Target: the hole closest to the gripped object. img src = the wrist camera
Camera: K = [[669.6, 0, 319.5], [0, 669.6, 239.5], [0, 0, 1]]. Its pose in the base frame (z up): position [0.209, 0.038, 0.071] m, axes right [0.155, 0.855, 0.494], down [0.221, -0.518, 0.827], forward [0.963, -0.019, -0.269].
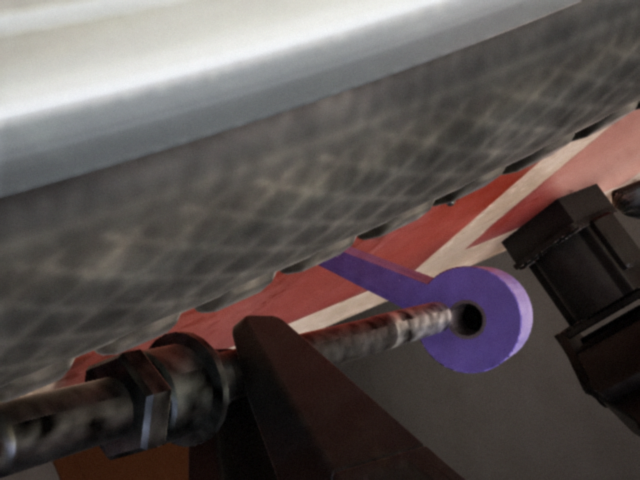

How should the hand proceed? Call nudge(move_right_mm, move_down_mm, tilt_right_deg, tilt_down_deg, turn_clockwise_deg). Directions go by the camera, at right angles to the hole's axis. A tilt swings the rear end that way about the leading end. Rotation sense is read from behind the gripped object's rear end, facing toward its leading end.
nudge(4.5, 1.9, 8, -3, 0)

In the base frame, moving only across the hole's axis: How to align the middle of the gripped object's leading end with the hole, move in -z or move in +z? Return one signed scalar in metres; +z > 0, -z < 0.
0.0040

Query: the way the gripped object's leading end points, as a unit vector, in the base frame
[0.89, 0.45, 0.03]

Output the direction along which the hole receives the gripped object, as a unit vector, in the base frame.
[0.95, 0.32, 0.00]

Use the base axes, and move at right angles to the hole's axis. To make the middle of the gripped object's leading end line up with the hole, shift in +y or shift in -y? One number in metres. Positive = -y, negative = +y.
-0.0026
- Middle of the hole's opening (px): (466, 319)
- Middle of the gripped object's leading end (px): (439, 316)
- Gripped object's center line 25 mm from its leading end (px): (403, 326)
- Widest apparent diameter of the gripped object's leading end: 31 px
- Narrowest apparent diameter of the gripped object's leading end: 28 px
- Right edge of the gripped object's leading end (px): (453, 317)
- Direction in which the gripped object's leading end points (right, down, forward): [0.54, -0.01, 0.84]
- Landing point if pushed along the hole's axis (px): (452, 313)
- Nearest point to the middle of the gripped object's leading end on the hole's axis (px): (454, 323)
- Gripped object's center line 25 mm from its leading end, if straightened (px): (414, 322)
